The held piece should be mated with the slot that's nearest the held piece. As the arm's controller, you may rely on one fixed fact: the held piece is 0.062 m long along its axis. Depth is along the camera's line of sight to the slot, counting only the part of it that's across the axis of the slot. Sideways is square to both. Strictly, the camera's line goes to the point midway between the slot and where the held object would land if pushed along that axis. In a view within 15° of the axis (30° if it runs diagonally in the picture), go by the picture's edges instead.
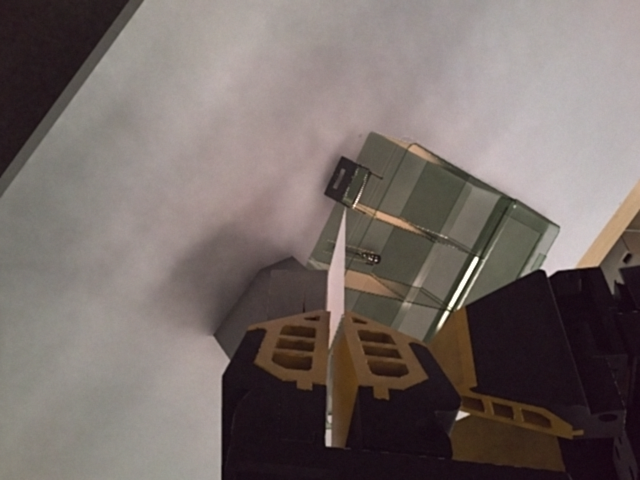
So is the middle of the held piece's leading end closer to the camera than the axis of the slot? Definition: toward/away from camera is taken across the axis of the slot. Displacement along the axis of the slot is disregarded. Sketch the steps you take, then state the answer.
Leading end at (327, 317), slot at (304, 326)
Gap along the axis ≈ 30.4 mm
Pushed straight in, it lands at (334, 339)
Its miss has a component of 23.8 px closer to the camera
Scale that way ≈ 1.92 px/mm
Offset = 23.8 / 1.92 = 12.4 mm
So: yes
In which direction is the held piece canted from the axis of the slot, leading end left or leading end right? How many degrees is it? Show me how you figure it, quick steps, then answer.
Leading end at (327, 317)
50 mm back along its center line: (341, 271)
If it were straight, that would be at (311, 265)
The difference has a component of 25.5 px right
At about 2.86 px/mm, that's 25.5 / 2.86 = 8.9 mm
Its rear end leans asin(8.9 / 50) = 10° that way, so its leading end points left
So: 10° left
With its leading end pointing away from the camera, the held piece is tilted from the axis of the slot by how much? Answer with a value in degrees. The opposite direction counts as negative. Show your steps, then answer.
Leading end at (327, 317)
50 mm back along its center line: (341, 271)
If it were straight, that would be at (311, 265)
The difference has a component of 15.5 px closer to the camera
At about 2.55 px/mm, that's 15.5 / 2.55 = 6.1 mm
Its rear end leans asin(6.1 / 50) = 7° that way, so its leading end points farther from the camera
So: 7
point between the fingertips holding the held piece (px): (333, 325)
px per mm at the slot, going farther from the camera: 1.9
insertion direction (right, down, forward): [0.13, 0.50, 0.86]
